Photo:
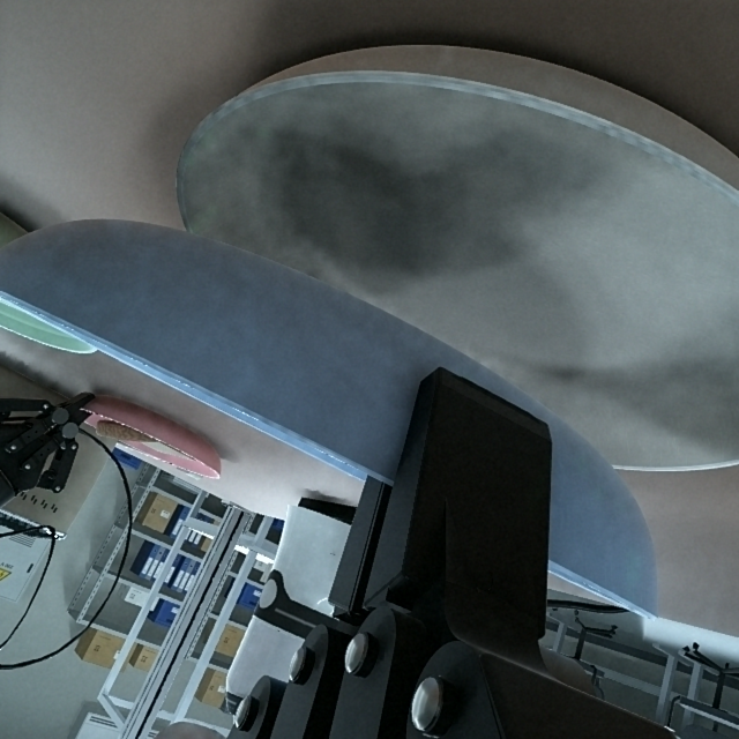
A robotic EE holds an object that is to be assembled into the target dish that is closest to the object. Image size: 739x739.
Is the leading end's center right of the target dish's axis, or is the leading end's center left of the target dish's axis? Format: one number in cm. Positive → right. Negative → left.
-2.8
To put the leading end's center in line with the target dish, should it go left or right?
Right
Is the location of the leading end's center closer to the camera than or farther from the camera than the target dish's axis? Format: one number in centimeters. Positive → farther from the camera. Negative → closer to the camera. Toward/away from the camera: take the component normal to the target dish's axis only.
-0.2
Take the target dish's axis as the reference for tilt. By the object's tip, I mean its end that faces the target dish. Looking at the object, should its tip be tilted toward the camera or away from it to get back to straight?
away
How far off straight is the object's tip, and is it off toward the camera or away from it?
10°, toward the camera
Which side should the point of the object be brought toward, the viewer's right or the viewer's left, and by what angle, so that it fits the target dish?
The viewer's left, 3°
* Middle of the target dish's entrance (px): x=468, y=335
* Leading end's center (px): x=357, y=362
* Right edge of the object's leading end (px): x=589, y=474
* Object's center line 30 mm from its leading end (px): x=312, y=452
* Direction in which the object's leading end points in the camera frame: [0.44, -0.88, 0.16]
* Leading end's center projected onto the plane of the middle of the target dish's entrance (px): x=385, y=299
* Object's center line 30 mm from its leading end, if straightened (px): x=317, y=452
